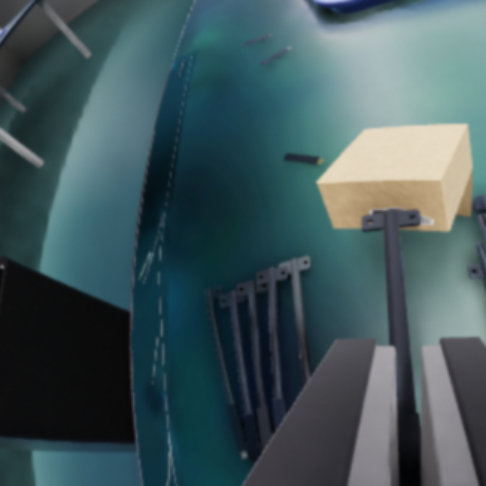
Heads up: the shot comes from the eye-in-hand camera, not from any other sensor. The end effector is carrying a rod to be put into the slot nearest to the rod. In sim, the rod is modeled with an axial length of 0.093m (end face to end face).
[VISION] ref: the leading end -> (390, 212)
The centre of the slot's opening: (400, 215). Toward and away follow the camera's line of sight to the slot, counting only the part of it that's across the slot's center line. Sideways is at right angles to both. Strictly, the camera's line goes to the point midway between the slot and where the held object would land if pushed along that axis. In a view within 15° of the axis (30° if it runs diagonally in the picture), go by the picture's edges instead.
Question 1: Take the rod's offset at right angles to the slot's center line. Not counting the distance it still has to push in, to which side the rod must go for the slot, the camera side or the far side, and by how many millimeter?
To the far side, 7 mm.
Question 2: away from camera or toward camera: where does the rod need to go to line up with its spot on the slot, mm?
away from camera, 7 mm
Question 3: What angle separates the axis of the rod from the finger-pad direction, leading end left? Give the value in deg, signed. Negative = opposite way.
3
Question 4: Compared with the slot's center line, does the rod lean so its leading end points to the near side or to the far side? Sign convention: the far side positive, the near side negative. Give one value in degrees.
10
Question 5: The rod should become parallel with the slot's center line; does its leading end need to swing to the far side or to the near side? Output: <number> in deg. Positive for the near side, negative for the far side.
10
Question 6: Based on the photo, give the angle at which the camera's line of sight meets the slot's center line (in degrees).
40
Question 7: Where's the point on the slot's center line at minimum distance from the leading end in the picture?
(392, 231)
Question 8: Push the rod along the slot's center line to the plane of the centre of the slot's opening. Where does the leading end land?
(399, 197)
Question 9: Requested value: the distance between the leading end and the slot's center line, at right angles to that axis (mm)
8
